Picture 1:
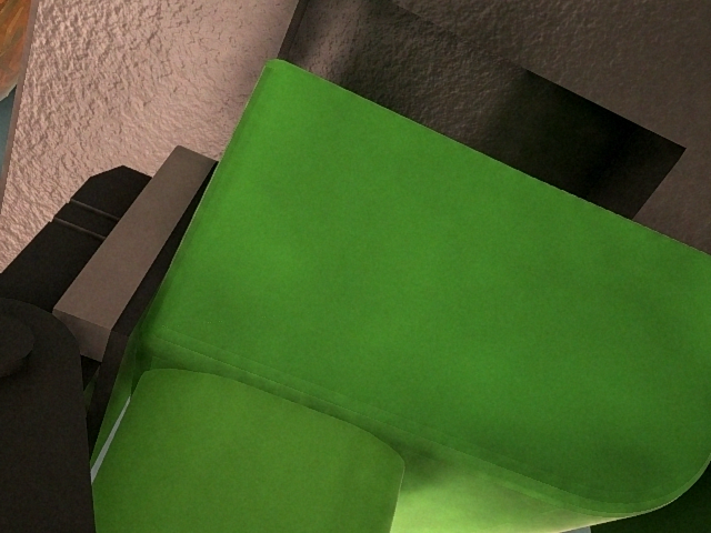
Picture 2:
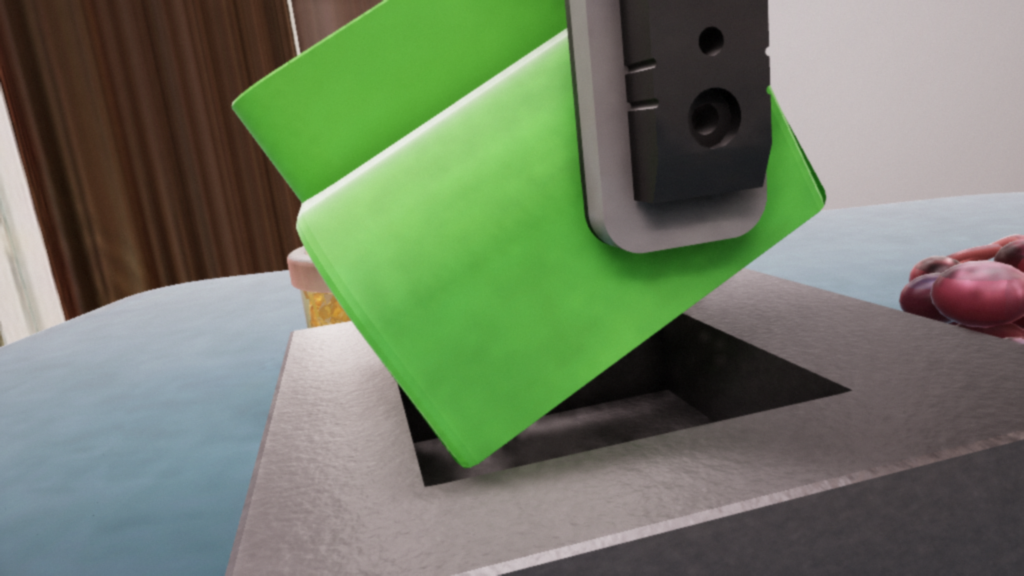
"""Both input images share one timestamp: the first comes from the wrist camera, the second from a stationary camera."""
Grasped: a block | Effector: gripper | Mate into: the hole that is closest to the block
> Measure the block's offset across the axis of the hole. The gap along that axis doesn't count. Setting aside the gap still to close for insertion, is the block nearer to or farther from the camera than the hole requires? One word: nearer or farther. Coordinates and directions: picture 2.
nearer

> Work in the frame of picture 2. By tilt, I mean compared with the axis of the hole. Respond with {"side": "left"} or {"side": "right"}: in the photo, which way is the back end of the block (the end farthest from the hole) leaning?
{"side": "left"}

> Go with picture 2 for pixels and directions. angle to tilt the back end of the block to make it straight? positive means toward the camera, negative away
-10°

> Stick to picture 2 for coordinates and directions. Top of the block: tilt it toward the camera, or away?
Away

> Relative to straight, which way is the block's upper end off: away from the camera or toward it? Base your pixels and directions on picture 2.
Its upper end is off toward the camera.

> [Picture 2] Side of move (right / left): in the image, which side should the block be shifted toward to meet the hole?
Left
